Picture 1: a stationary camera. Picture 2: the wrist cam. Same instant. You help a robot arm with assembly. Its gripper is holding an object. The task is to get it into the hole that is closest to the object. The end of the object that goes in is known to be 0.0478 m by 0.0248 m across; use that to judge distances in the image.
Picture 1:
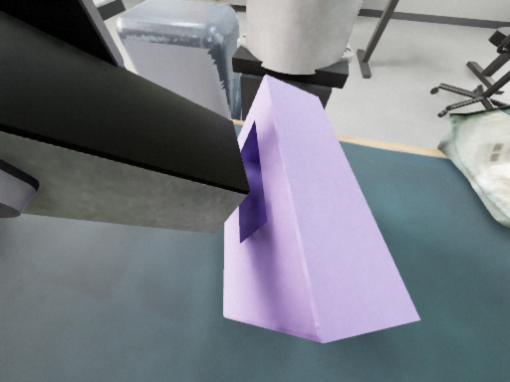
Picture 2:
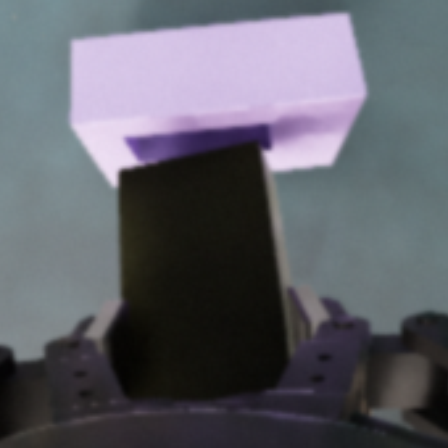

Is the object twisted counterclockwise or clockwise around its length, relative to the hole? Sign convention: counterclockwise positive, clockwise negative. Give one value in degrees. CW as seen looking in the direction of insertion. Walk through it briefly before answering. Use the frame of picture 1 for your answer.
Across its leading end, its midline runs from [215, 189] to [240, 148]
Matched to the hole, that would run from [215, 185] to [240, 153]
So it's rolled about 14° counterclockwise
=> +14
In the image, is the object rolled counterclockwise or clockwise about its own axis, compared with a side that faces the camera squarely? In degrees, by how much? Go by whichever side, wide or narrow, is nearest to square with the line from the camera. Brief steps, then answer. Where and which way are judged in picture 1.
Across its leading end, its midline runs from [215, 189] to [240, 148]
Square to the camera, that would run from [218, 198] to [235, 143]
So it's rolled about 36° clockwise
=> clockwise, 36°
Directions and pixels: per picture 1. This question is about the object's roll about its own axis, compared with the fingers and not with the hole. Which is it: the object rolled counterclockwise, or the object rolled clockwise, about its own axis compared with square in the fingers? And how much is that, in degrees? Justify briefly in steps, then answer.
Across its leading end, its midline runs from [215, 189] to [240, 148]
Square in the fingers, that would run from [215, 185] to [240, 153]
So it's rolled about 14° counterclockwise
=> counterclockwise, 14°
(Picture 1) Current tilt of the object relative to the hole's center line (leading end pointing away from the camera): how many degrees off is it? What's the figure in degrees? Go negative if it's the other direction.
+8
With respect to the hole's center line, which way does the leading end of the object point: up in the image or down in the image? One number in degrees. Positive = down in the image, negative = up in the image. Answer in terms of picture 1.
+7
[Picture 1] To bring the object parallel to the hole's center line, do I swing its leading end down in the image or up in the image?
up
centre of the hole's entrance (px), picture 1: [247, 179]
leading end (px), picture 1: [226, 171]
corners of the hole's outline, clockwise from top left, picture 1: [255, 119], [267, 221], [239, 244], [237, 157]
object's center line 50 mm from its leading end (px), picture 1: [66, 119]
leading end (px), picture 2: [197, 171]
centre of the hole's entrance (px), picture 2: [201, 144]
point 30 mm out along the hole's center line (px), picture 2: [209, 229]
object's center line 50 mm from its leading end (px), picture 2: [208, 317]
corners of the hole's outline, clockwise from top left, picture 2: [122, 137], [277, 122], [271, 149], [135, 163]
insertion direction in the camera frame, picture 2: [-0.09, -0.90, 0.43]
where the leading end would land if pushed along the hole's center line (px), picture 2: [195, 144]
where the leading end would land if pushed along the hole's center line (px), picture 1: [247, 175]
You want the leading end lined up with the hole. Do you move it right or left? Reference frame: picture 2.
right
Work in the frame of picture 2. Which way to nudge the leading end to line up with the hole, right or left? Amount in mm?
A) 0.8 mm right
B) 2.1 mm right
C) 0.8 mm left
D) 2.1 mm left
B
